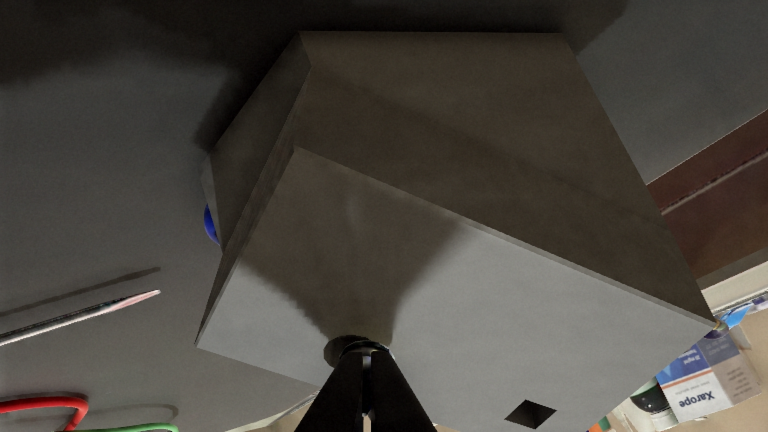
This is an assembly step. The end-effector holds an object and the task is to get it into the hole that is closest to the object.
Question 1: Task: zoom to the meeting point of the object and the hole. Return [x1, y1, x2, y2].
[280, 252, 460, 432]
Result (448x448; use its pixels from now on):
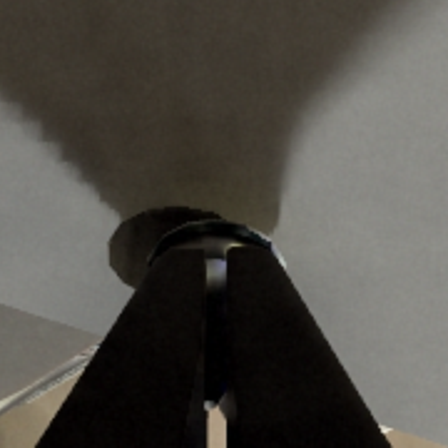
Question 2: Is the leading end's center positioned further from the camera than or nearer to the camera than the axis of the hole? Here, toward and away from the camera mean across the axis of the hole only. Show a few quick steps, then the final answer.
Leading end at x=217, y=254, hole at x=179, y=255
Gap along the axis ≈ 2.4 mm
Pushed straight in, it lands at x=218, y=228
Its miss has a component of 29.0 px nearer to the camera
Scale that way ≈ 8.72 px/mm
Offset = 29.0 / 8.72 = 3.3 mm
Final answer: nearer
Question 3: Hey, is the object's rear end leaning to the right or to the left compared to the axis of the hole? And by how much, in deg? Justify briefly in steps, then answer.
Leading end at x=217, y=254
10 mm back along its center line: x=211, y=369
If it were straight, that would be at x=211, y=370
The difference has a component of 0.1 px to the left
At about 14.66 px/mm, that's 0.1 / 14.66 = 0.0 mm
Its rear end leans asin(0.0 / 10) = 0° that way
Final answer: 0 degrees
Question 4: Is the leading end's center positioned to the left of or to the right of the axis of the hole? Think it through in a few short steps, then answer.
Leading end at x=217, y=254, hole at x=179, y=255
Gap along the axis ≈ 2.4 mm
Pushed straight in, it lands at x=218, y=228
Its miss has a component of 36.7 px to the right
Scale that way ≈ 13.38 px/mm
Offset = 36.7 / 13.38 = 2.7 mm
Final answer: right
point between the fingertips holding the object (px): x=217, y=315
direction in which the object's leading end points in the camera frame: [0.02, -0.62, 0.78]
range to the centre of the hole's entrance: 12.5 cm
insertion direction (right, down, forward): [0.02, -0.63, 0.78]
